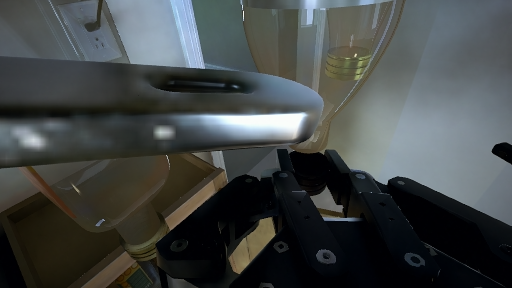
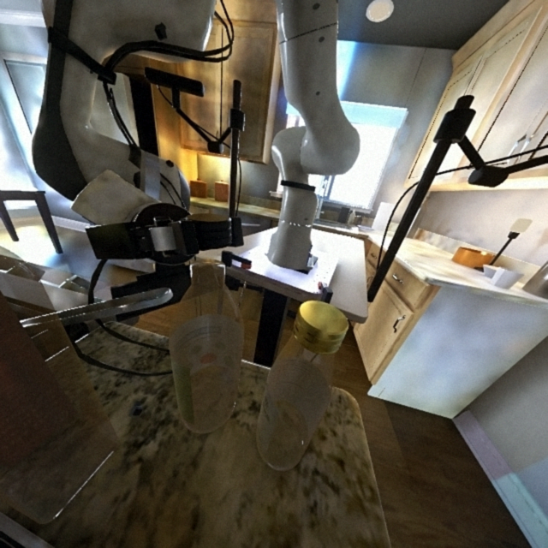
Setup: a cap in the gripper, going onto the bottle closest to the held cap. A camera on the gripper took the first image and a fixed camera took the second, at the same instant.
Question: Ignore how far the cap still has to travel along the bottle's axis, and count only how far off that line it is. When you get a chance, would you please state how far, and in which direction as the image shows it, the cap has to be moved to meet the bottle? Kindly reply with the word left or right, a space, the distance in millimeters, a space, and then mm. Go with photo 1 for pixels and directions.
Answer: left 2 mm
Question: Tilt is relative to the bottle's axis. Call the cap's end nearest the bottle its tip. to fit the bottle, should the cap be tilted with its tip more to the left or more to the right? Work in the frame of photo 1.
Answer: left
